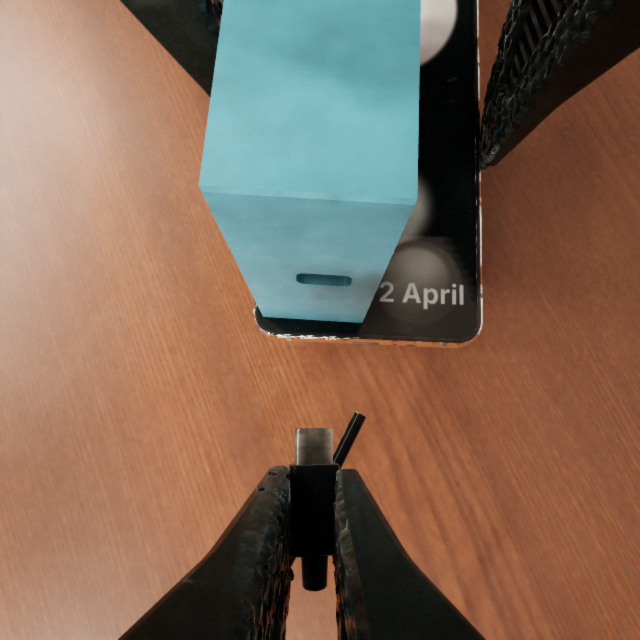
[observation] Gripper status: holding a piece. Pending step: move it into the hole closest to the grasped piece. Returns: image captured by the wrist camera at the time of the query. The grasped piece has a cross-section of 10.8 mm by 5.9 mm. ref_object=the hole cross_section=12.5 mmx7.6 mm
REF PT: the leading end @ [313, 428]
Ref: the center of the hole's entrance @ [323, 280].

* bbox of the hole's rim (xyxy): [295, 273, 352, 286]
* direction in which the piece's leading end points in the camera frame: [-0.01, -0.98, 0.21]
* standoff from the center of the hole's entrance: 3.24 cm
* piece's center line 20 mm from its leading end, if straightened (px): [307, 526]
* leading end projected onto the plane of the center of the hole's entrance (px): [323, 285]
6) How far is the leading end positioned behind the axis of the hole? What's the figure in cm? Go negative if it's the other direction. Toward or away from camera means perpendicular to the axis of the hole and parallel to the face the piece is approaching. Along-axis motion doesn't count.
+0.44
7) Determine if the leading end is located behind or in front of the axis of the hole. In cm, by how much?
0.44 cm behind
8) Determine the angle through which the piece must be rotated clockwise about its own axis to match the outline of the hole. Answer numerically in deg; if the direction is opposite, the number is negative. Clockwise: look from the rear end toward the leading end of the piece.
-8.7
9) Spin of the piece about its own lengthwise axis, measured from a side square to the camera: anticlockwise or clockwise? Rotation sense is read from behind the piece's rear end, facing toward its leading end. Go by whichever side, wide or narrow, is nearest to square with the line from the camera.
clockwise
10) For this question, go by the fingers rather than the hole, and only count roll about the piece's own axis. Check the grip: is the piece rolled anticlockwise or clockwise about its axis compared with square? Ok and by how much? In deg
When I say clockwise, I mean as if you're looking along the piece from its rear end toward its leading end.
9.9° clockwise
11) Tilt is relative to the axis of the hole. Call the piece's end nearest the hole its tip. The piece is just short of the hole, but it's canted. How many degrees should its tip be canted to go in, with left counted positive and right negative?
-4.1°
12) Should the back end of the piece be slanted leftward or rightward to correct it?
It should be slanted leftward.
